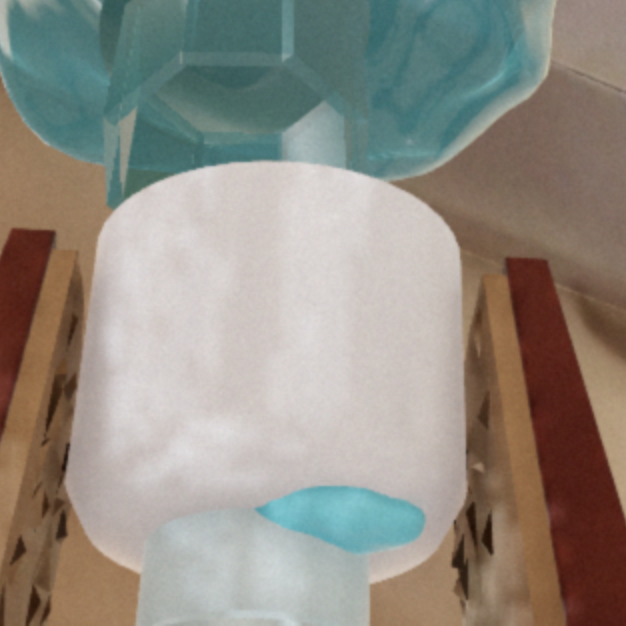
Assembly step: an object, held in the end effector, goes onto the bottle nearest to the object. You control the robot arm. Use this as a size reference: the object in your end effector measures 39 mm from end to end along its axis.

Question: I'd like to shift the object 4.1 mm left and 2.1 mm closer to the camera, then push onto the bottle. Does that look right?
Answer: No. Swing the object's back end 20 degrees closer to the camera, pivoting on its leading end. Then make that move, and push it straight on.
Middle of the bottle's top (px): (236, 163)
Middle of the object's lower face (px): (279, 264)
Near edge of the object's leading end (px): (283, 161)
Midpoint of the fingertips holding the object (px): (273, 361)
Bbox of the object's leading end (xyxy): [97, 161, 458, 350]
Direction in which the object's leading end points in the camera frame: [0.00, -0.75, 0.66]
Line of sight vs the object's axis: 59 degrees
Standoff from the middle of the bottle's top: 11.7 mm
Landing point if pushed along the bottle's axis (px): (280, 182)
